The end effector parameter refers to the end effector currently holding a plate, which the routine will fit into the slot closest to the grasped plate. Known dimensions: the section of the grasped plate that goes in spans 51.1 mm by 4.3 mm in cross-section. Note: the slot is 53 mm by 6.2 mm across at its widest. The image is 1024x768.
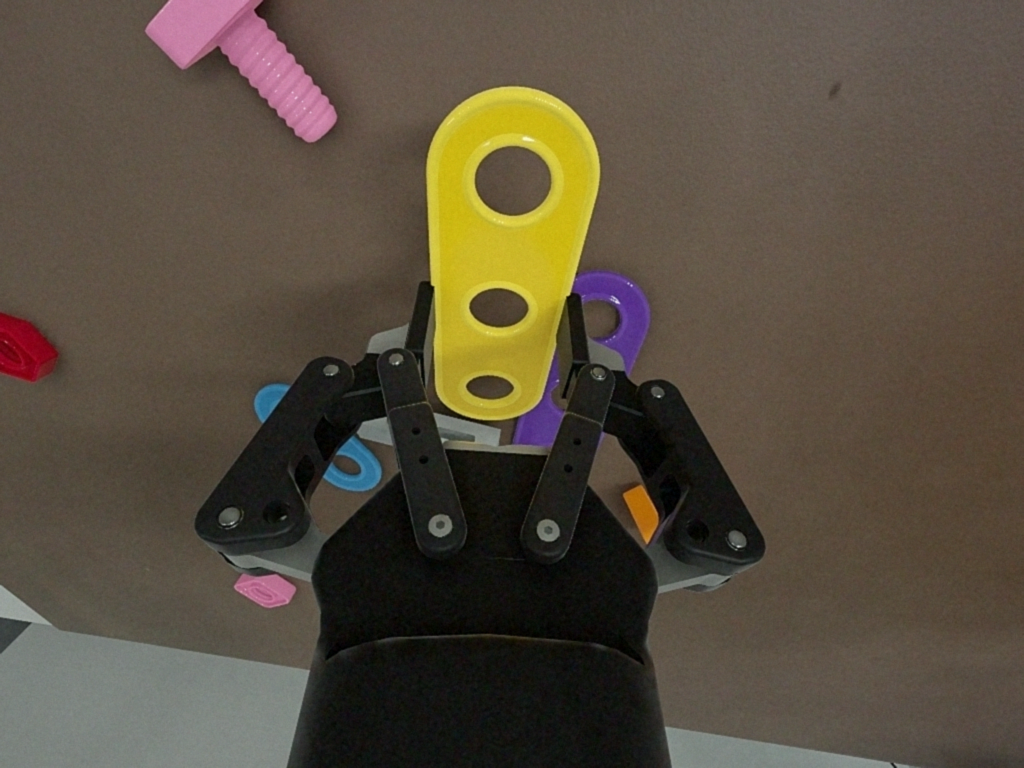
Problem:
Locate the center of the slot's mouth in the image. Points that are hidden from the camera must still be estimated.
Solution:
[430, 429]

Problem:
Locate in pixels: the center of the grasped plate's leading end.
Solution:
[486, 417]

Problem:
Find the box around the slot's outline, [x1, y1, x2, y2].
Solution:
[384, 414, 476, 445]

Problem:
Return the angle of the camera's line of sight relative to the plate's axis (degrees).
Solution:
33

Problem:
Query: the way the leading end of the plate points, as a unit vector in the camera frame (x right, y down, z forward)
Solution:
[-0.10, 0.60, 0.79]

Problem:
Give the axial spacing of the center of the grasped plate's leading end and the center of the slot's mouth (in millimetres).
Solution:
28.1

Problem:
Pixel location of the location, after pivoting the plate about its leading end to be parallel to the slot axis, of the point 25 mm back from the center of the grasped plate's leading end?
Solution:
[488, 398]

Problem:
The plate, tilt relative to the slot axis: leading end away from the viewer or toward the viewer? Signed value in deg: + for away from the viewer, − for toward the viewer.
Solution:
-12

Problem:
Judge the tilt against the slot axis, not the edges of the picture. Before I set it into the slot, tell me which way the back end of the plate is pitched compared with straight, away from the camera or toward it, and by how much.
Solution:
Away from the camera by 12°

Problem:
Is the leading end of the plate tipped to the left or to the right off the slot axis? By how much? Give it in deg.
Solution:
3 deg left

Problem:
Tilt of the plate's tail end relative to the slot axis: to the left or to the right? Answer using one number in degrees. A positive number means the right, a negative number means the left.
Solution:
3

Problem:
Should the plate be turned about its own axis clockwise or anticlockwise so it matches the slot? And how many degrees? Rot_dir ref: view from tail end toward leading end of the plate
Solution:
12 deg clockwise

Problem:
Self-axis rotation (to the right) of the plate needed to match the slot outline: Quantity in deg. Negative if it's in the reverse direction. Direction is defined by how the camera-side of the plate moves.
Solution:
-12

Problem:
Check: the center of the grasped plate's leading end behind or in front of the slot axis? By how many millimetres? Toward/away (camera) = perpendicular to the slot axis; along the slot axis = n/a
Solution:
6.5 mm in front

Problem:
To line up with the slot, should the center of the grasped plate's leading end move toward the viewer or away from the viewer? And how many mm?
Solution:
6.5 mm away
